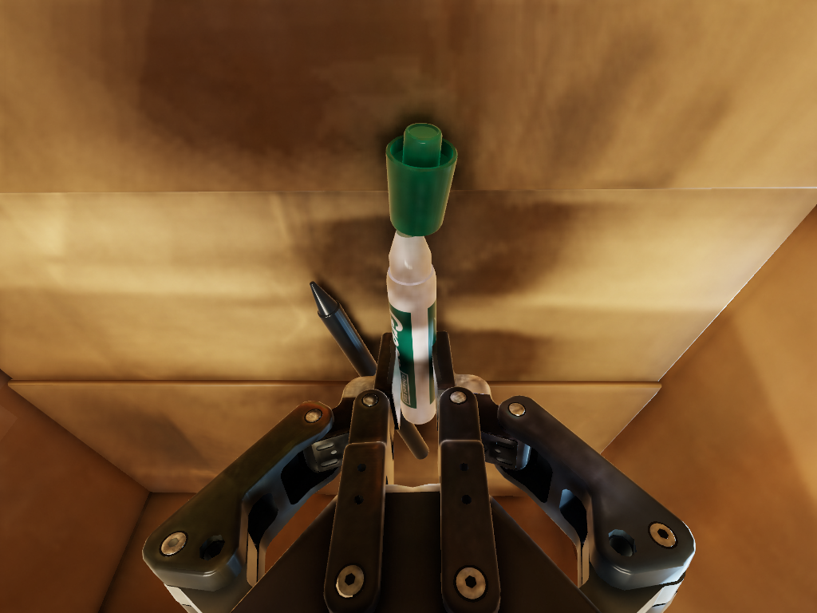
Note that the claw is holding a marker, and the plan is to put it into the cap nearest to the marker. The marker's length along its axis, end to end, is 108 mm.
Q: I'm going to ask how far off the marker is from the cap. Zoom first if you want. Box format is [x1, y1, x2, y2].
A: [320, 150, 510, 340]
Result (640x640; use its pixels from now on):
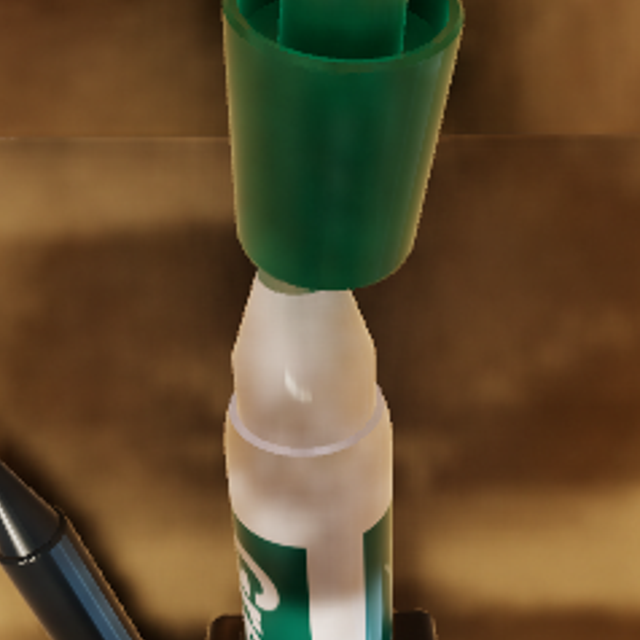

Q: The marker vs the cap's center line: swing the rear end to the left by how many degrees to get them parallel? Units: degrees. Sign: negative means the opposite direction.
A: 6

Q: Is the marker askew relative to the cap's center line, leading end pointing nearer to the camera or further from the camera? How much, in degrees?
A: further, 5°

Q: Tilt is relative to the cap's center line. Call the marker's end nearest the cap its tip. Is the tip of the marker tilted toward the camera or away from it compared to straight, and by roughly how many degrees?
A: Away from the camera, 5°

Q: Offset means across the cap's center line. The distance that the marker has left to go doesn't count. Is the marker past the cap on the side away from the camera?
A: Yes

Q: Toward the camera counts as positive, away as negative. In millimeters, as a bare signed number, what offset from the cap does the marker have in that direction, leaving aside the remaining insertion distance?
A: -1.4
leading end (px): (298, 270)
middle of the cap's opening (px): (325, 235)
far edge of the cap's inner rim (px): (328, 187)
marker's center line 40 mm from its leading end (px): (315, 561)
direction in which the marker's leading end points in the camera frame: [-0.05, -0.71, -0.70]
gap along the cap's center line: 5.5 mm
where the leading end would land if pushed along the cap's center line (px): (301, 224)
